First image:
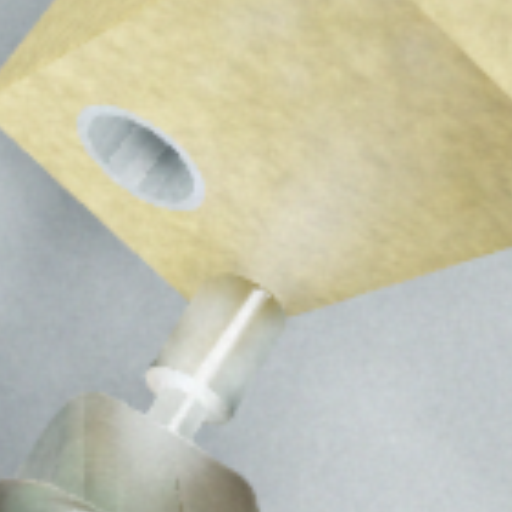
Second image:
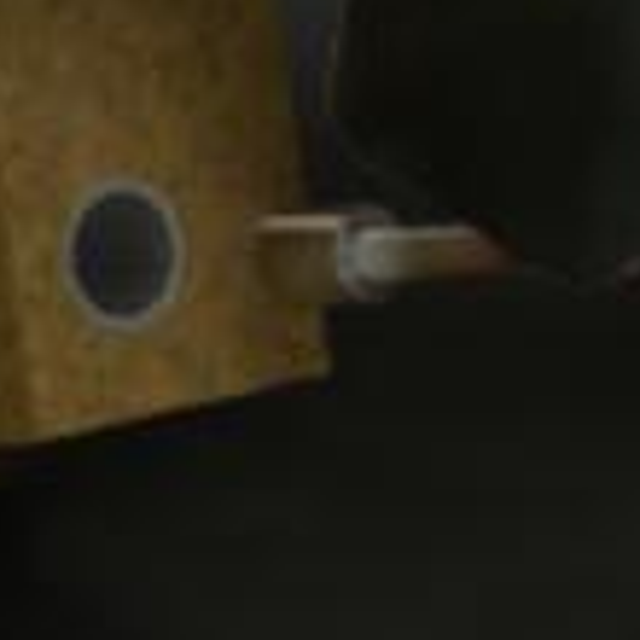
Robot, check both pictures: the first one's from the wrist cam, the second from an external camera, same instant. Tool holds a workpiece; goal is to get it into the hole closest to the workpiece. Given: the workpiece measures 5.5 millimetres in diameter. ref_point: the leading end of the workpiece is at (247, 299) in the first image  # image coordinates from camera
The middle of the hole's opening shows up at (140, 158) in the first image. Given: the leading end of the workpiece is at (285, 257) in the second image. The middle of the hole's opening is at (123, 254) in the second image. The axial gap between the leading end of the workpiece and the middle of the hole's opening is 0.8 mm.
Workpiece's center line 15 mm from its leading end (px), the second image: (463, 251)
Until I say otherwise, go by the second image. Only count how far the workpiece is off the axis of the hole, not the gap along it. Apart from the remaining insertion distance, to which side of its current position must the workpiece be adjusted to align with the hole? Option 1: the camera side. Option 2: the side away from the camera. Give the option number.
1
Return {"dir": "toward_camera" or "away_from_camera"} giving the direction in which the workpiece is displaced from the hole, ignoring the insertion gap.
{"dir": "away_from_camera"}
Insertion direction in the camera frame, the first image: [0.57, -0.77, 0.28]
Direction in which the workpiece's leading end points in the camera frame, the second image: [-0.70, 0.03, 0.72]
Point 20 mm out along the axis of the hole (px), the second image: (341, 251)
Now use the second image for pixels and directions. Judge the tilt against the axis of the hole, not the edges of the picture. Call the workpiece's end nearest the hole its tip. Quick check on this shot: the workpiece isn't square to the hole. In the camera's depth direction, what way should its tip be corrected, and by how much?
Away from the camera, 4°
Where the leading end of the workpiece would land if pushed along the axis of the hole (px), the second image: (277, 257)
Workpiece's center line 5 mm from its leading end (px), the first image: (206, 366)
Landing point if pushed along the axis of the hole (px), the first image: (254, 289)
